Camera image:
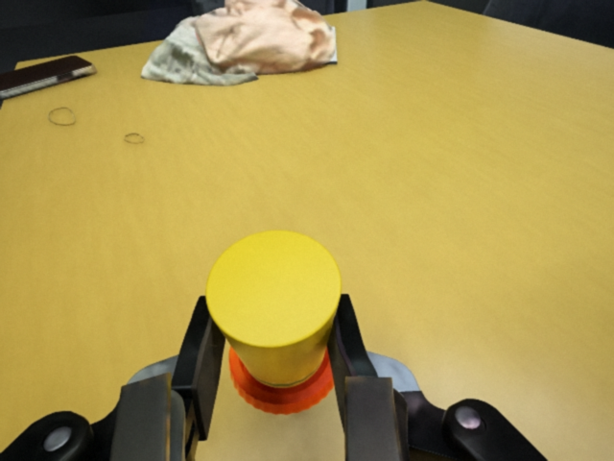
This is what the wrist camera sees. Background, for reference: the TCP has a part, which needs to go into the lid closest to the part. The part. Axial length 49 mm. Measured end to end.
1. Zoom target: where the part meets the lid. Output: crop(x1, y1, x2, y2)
crop(170, 220, 400, 450)
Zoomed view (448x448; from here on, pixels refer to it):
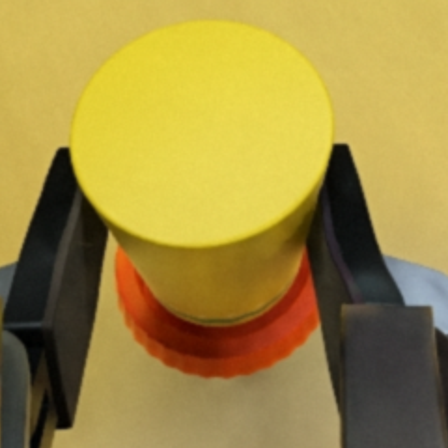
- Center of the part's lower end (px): (221, 242)
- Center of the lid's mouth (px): (223, 248)
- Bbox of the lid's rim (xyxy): [136, 174, 311, 337]
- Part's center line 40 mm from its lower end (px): (206, 147)
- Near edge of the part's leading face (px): (233, 326)
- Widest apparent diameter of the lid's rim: 178 px
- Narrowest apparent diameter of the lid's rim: 158 px
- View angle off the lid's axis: 30°
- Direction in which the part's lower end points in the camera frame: [0.01, 0.64, 0.76]
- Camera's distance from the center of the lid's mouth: 16.3 cm
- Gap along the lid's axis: 0.0069 m
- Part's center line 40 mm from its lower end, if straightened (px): (204, 123)
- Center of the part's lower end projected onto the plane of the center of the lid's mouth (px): (224, 259)

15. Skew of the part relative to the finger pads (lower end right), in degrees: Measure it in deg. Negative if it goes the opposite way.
+3

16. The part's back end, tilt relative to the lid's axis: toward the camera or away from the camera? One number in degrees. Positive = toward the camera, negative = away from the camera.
+7

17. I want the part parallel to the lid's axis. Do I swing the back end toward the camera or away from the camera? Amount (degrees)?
Away, 7°

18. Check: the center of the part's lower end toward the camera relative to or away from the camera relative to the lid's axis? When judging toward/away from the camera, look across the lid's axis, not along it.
Toward

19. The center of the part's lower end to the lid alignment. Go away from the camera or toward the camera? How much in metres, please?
Away, 0.0026 m
